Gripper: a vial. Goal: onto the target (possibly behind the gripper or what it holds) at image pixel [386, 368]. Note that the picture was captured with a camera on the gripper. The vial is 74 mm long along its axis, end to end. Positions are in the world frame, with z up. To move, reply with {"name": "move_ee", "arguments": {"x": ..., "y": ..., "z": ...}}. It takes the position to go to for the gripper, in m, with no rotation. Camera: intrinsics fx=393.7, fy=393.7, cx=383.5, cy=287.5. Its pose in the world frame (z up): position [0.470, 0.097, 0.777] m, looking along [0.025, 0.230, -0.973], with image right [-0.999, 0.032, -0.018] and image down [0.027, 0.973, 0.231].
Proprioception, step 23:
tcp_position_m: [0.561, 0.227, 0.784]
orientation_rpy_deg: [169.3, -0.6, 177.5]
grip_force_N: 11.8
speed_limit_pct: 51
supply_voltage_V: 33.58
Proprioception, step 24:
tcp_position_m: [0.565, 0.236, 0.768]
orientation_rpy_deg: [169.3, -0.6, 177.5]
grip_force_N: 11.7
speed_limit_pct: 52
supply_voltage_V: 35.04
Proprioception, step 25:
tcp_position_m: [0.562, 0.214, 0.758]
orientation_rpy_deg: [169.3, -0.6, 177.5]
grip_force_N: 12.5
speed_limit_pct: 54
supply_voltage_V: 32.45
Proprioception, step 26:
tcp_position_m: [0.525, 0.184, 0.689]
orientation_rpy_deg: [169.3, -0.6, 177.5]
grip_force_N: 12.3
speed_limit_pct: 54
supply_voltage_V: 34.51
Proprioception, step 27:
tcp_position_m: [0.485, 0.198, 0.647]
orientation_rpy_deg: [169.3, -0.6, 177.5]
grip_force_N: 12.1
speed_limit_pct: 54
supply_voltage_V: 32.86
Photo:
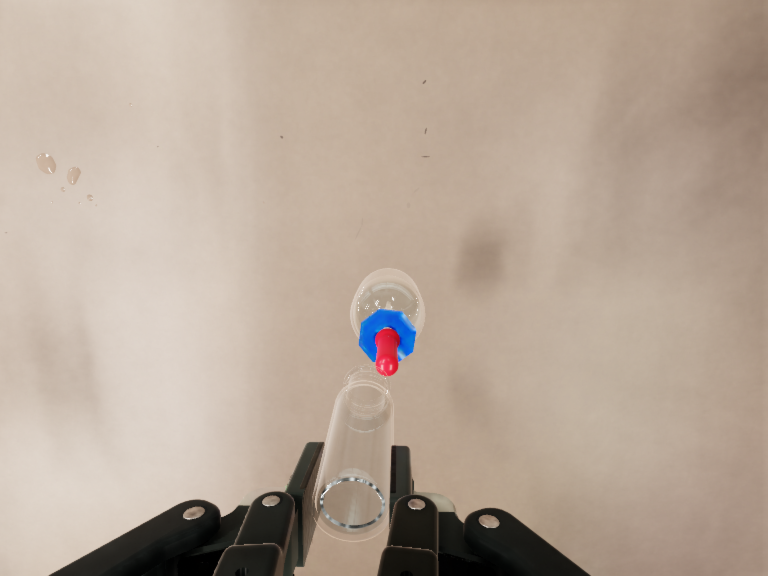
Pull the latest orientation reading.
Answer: [169.3, -0.6, 177.5]

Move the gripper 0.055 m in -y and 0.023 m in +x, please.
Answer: {"name": "move_ee", "arguments": {"x": 0.508, "y": 0.143, "z": 0.647}}

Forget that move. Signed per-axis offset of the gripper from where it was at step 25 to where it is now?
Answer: [-0.077, -0.016, -0.111]
